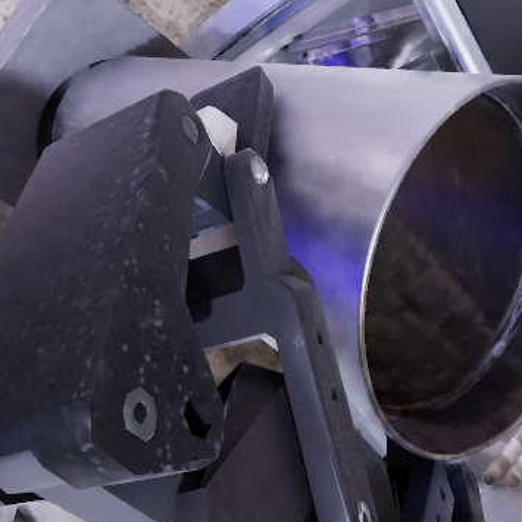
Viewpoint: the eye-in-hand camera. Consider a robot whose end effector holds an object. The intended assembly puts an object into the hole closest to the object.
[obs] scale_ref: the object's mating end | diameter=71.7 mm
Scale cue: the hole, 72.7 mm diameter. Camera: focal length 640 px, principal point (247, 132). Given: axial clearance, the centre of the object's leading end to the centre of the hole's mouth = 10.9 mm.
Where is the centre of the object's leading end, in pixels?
(129, 135)
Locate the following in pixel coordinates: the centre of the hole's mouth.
(117, 136)
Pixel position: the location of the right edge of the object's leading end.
(198, 123)
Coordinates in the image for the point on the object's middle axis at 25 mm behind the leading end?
(153, 144)
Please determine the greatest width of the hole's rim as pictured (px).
160
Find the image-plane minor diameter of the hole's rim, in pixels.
144
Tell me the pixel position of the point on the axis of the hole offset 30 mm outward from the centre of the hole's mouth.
(140, 156)
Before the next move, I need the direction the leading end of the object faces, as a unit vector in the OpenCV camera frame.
[-0.55, -0.14, 0.82]
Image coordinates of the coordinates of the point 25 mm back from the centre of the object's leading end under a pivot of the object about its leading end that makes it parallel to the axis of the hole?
(150, 152)
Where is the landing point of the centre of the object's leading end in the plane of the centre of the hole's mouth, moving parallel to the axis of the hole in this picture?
(121, 129)
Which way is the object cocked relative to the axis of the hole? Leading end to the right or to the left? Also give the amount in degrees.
4 degrees left
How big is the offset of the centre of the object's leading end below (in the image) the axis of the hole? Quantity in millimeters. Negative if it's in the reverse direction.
-3.2
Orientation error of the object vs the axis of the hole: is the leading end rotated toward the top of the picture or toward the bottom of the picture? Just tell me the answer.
down
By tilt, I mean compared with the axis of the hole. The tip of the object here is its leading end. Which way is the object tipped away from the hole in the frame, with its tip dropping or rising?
dropping
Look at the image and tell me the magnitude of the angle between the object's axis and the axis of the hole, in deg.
8
